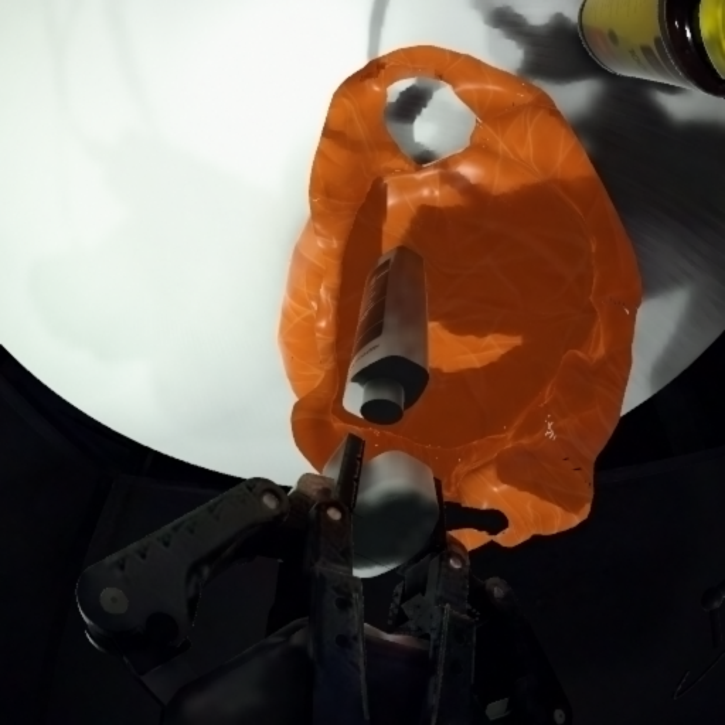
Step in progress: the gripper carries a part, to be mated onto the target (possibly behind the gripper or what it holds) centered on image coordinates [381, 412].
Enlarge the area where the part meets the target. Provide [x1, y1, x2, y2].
[250, 320, 530, 600]
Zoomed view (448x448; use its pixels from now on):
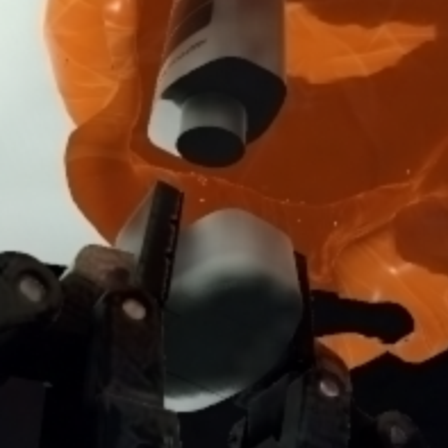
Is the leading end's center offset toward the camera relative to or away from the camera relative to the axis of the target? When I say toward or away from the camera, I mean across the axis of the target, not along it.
away
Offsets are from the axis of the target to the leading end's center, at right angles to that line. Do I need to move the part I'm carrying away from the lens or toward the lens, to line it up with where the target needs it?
I need to move it toward the lens.
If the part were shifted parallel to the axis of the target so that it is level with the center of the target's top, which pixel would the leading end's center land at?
(218, 161)
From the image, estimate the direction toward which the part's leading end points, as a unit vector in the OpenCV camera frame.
[0.05, -0.32, 0.94]
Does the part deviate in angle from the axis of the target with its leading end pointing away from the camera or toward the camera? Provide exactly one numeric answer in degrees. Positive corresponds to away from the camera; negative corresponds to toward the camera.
26
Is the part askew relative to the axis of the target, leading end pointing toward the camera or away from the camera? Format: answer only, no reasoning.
away
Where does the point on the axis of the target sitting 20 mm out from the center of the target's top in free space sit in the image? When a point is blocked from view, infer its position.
(203, 214)
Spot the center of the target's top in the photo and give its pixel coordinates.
(210, 148)
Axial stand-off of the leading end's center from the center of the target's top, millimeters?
36.8 mm
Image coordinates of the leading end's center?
(206, 287)
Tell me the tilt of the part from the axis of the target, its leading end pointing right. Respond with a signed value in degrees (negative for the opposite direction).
-3
